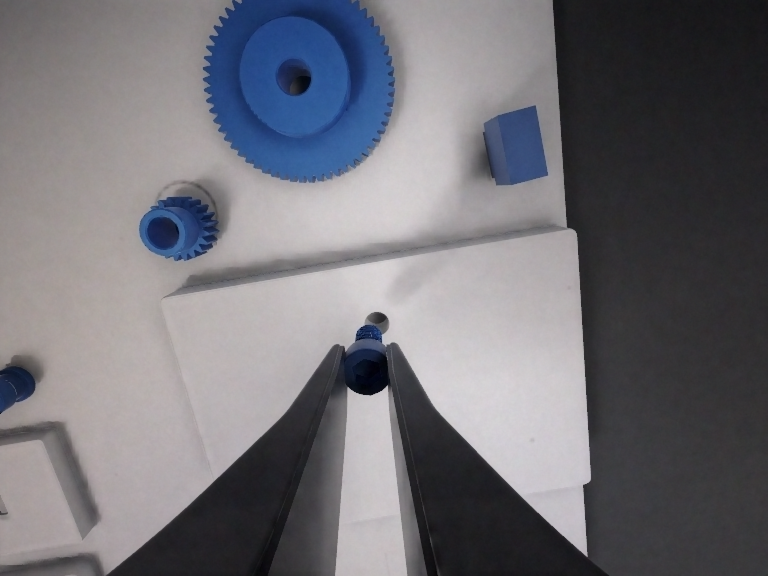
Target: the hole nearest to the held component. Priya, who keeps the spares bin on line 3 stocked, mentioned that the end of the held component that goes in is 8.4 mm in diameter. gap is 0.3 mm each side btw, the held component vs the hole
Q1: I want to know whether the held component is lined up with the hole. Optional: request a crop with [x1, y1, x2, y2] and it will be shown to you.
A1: [330, 270, 440, 380]
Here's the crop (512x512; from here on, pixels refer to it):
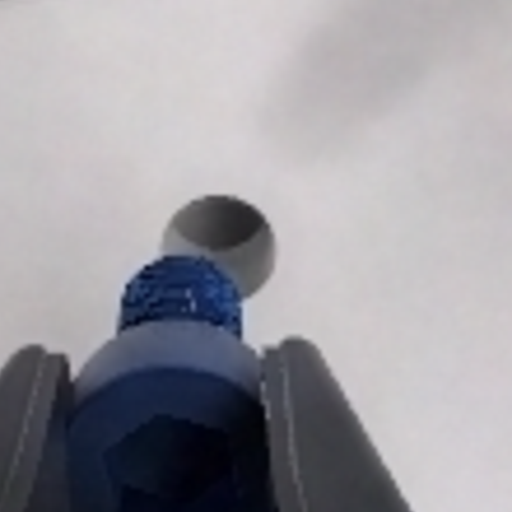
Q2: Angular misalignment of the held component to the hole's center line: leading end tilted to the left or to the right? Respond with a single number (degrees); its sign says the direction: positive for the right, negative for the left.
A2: 1
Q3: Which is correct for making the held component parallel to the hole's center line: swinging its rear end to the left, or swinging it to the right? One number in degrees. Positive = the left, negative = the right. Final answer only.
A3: -1
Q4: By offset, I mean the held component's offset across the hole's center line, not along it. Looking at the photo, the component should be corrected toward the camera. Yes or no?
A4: No
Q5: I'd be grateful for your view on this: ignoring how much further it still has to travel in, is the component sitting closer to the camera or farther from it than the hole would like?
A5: closer
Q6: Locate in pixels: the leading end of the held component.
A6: (180, 309)
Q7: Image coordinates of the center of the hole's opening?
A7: (218, 251)
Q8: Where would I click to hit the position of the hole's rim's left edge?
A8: (160, 251)
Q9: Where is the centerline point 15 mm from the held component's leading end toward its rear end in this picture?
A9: (175, 390)
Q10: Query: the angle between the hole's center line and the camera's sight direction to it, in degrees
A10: 18
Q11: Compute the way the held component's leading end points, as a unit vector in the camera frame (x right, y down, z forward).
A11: [-0.01, -0.22, 0.98]
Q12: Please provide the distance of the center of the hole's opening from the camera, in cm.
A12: 15.4 cm
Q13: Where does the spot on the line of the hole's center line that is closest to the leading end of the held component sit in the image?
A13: (220, 340)
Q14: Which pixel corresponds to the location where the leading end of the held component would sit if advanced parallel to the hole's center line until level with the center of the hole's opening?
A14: (183, 224)
